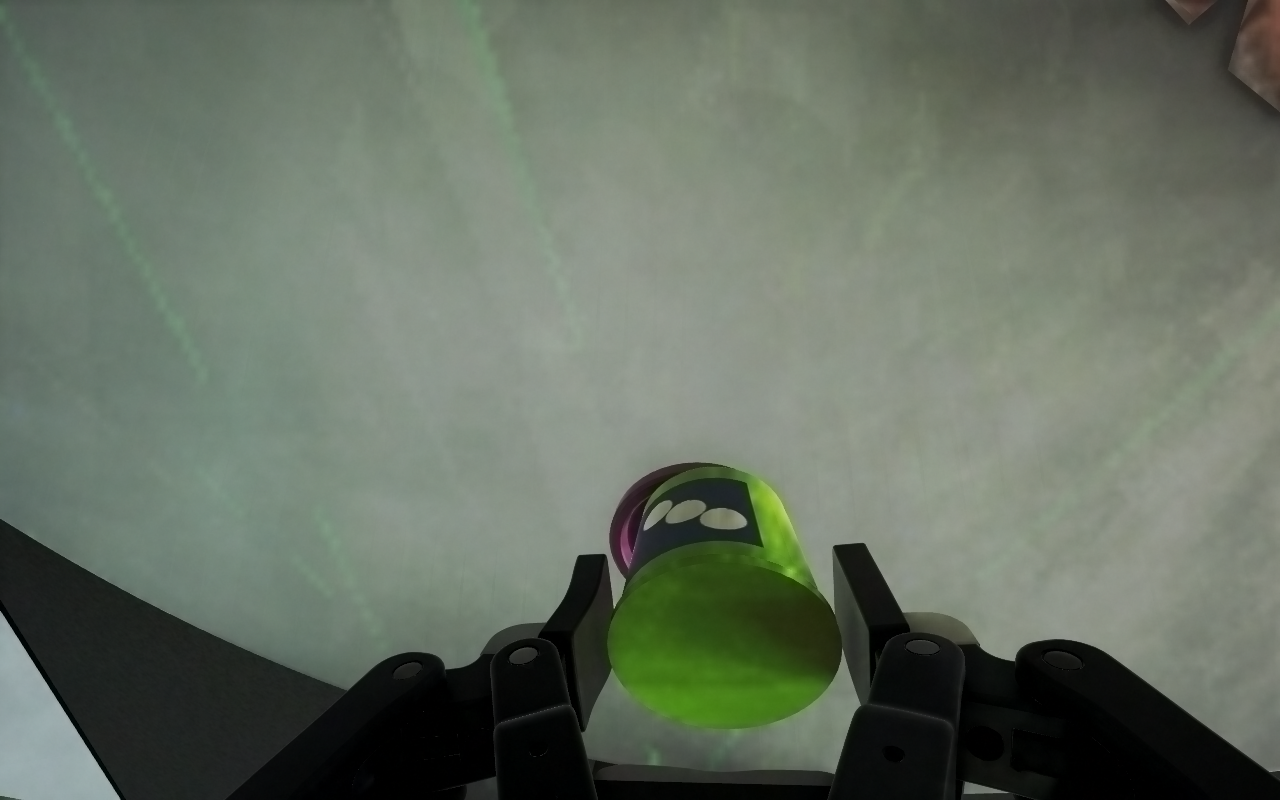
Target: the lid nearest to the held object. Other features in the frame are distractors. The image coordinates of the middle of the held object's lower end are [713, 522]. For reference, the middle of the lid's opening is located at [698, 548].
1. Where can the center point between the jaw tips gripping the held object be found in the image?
[722, 583]

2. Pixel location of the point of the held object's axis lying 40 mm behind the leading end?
[713, 630]

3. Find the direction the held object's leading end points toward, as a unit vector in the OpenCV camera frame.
[0.09, -0.42, 0.90]

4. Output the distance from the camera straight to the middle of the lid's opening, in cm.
19.6 cm

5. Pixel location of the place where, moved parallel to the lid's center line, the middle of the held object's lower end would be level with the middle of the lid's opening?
[714, 517]

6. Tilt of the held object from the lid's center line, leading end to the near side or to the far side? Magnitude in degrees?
far side, 2 deg

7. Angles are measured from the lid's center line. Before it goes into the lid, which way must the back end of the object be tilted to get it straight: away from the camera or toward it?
The back end must be tilted 2° away from the camera.

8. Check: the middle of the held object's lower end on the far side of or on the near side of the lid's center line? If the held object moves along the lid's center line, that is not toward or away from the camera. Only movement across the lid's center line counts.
near side

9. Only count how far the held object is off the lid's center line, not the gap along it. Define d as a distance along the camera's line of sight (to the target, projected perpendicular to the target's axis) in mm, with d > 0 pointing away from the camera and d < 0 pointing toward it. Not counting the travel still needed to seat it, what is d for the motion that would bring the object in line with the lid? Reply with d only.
11
